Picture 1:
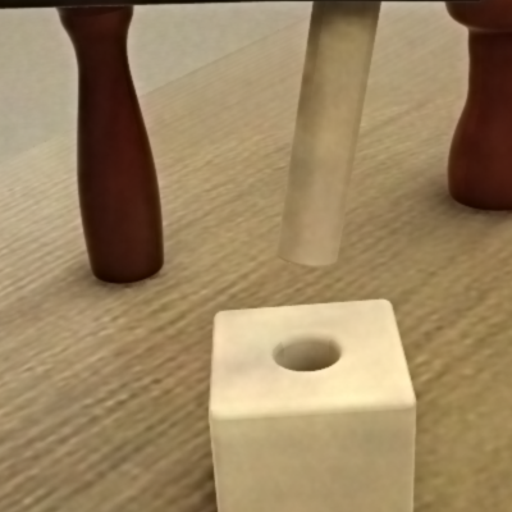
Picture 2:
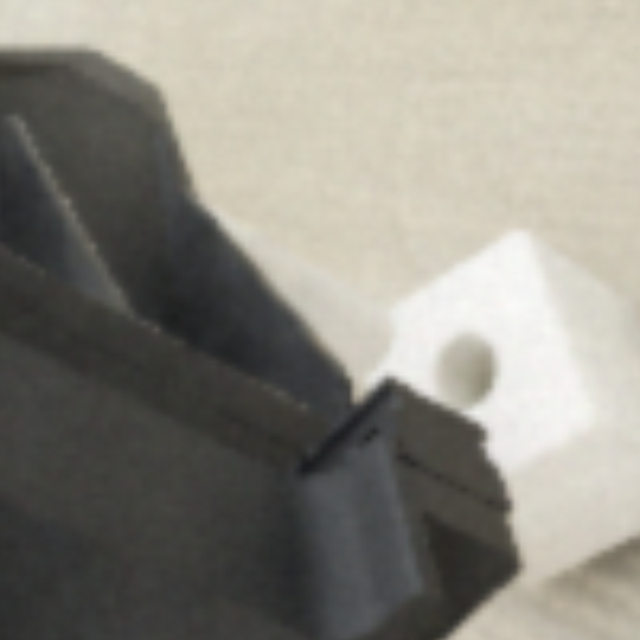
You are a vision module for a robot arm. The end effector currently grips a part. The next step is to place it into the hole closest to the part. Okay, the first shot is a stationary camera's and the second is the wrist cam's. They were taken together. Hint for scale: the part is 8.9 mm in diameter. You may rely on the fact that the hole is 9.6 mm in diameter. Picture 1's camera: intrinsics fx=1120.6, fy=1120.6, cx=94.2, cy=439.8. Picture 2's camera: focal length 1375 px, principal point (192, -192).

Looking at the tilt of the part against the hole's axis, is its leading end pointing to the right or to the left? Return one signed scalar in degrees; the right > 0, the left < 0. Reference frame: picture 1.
-10
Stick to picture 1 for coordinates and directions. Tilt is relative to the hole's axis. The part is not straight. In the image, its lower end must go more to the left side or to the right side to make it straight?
right
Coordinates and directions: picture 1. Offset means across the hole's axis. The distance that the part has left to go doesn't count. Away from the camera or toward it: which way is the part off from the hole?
away
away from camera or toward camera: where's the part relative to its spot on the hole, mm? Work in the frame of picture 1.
away from camera, 4 mm
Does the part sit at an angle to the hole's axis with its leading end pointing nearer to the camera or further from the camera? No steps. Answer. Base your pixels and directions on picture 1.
nearer
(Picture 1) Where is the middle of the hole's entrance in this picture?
(306, 350)
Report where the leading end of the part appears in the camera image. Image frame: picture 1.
(306, 258)
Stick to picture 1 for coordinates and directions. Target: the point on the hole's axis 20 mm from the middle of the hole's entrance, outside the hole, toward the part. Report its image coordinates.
(302, 230)
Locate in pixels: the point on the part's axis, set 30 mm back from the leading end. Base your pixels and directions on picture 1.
(340, 45)
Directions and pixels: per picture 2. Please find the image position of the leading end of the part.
(373, 342)
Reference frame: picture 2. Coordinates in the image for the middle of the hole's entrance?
(462, 369)
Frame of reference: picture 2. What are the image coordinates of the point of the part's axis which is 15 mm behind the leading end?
(280, 289)
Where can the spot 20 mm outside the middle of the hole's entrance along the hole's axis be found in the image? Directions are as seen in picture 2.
(366, 312)
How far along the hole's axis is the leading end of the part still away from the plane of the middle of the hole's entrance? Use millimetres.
13 mm
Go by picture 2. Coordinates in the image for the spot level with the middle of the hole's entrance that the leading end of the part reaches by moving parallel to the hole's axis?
(437, 380)
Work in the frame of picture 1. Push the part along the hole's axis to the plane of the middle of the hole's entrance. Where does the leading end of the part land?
(308, 336)
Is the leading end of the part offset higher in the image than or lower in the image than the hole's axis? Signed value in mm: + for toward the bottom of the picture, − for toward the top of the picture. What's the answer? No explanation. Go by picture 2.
3
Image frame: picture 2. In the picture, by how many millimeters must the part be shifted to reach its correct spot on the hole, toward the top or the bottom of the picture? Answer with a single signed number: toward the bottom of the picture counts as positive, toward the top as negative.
-3 mm
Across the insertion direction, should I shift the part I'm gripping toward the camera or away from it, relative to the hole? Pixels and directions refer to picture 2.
I should shift it toward the camera.
